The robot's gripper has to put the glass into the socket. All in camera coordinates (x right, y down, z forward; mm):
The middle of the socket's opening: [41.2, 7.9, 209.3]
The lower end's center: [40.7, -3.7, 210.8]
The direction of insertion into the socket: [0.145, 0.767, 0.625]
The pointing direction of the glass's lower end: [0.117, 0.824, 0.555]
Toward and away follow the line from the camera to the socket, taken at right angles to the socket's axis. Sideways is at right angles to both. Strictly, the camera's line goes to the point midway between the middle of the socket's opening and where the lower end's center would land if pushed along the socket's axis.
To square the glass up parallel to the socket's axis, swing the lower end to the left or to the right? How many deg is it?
Right, 0.9°

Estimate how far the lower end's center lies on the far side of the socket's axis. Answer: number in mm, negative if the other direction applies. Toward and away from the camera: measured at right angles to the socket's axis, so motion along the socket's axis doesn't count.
8.6

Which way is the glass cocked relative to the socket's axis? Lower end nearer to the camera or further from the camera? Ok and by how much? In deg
Nearer, 5.4°

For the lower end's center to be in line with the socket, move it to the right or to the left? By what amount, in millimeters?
Right, 0.4 mm
